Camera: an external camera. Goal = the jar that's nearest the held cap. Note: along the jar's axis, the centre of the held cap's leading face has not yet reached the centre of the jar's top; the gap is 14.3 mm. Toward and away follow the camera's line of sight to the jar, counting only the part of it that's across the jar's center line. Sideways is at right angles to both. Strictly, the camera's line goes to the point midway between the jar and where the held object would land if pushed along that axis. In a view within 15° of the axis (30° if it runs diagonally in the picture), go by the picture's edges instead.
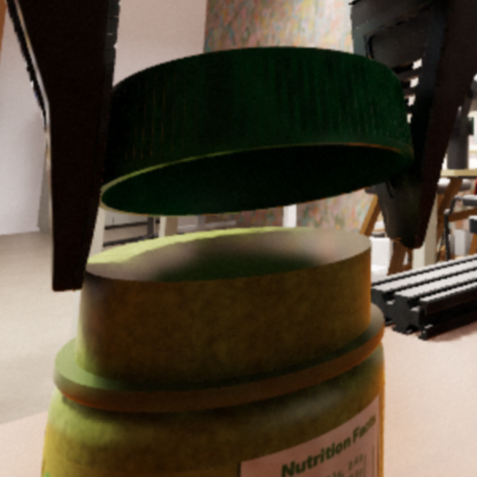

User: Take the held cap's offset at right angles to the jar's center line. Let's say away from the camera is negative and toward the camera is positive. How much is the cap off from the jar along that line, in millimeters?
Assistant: +5.8 mm
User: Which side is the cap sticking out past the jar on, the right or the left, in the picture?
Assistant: right
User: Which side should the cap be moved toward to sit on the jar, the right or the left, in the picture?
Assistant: left
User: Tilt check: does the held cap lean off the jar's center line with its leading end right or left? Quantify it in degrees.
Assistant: Right, 5°
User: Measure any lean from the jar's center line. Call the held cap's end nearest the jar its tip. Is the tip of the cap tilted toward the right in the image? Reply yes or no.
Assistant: yes
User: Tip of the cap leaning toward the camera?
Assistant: Yes
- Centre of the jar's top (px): [238, 247]
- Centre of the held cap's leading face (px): [267, 184]
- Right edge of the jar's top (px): [371, 238]
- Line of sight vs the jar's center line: 80°
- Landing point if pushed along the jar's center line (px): [263, 250]
